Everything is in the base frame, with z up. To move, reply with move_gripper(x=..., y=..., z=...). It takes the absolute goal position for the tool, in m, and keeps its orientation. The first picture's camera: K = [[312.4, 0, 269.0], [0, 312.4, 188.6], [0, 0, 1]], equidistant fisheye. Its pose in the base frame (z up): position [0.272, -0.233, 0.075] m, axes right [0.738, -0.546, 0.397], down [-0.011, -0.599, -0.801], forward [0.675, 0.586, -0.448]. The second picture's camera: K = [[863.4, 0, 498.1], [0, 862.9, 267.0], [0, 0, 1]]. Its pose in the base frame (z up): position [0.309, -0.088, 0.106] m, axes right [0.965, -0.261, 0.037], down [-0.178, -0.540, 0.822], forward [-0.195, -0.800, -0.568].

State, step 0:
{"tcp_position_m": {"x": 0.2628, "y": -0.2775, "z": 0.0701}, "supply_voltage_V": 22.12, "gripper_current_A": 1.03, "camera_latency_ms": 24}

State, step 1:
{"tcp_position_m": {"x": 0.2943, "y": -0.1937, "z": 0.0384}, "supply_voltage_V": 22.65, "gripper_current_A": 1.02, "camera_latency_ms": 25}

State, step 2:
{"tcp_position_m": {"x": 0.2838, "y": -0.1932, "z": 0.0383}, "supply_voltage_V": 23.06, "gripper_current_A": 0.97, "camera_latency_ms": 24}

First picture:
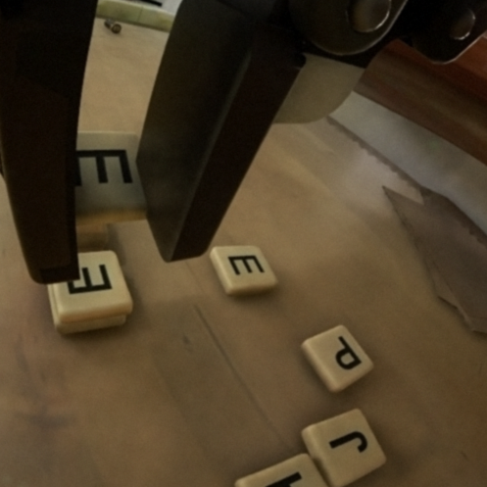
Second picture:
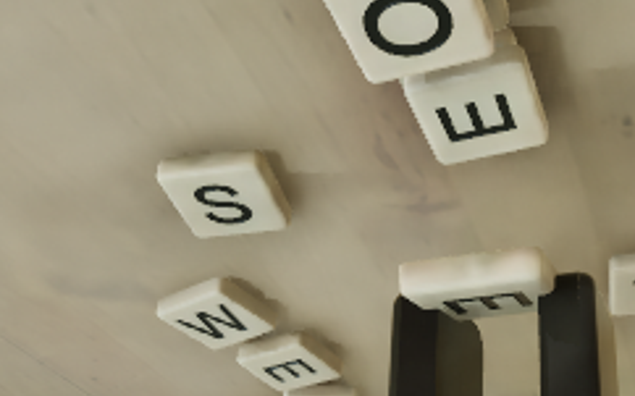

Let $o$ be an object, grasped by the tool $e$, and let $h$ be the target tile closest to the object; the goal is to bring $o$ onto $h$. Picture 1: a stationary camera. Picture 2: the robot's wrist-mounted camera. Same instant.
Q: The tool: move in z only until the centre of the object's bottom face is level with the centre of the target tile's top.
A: move_gripper(x=0.2838, y=-0.1932, z=0.0089)
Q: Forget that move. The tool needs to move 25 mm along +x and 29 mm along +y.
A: move_gripper(x=0.3088, y=-0.1642, z=0.0383)
